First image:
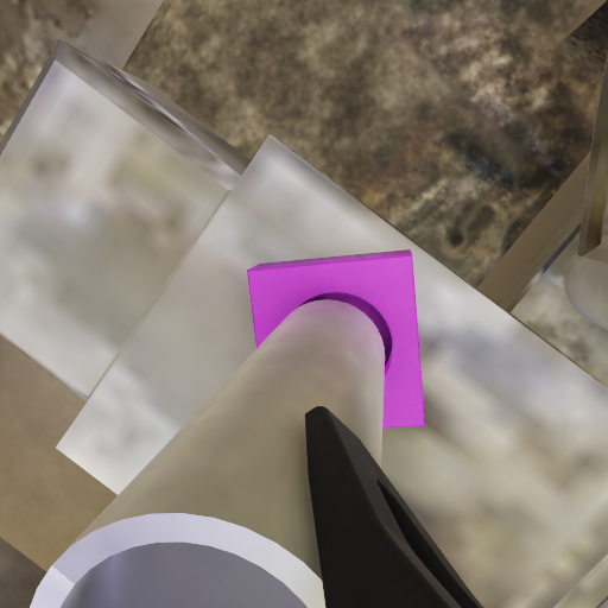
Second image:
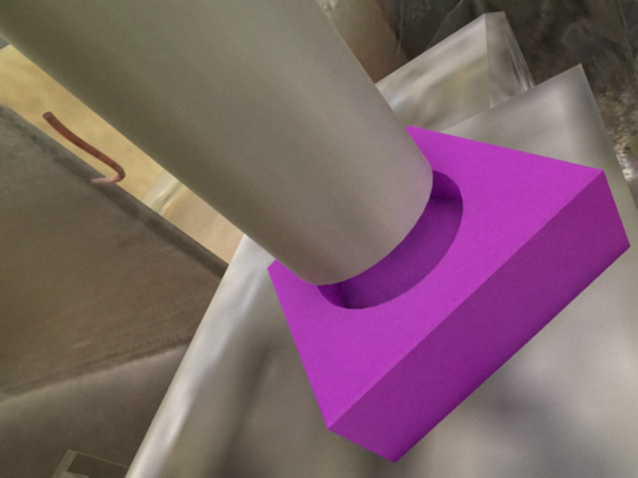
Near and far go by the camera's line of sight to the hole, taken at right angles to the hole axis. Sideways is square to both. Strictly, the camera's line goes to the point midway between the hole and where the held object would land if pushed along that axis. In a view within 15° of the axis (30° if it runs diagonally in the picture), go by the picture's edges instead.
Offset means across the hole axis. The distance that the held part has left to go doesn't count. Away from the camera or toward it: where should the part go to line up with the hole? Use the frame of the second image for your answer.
Toward it
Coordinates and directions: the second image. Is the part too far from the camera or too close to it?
Too far from the camera, by 2.7 mm.
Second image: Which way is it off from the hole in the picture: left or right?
Left
